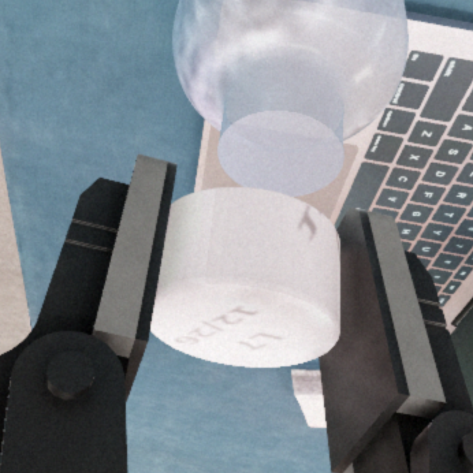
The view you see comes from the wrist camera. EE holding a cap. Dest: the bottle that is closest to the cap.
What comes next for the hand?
Swing the cap's rear end 4° toward the viewer, pivoting on its leading end. Shift the cap 4 mm to the right and 4 mm away from the viewer. Then push it straight on.
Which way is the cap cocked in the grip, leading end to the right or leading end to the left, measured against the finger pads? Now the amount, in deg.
0°
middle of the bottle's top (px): (279, 156)
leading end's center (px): (247, 239)
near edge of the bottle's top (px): (285, 110)
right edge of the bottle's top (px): (343, 163)
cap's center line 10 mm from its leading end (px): (242, 291)
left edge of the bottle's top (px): (216, 150)
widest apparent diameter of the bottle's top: 128 px
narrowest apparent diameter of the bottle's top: 86 px
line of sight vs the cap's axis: 59°
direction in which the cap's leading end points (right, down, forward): [0.12, -0.78, 0.62]
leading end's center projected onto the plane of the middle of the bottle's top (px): (259, 141)
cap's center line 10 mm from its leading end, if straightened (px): (241, 288)
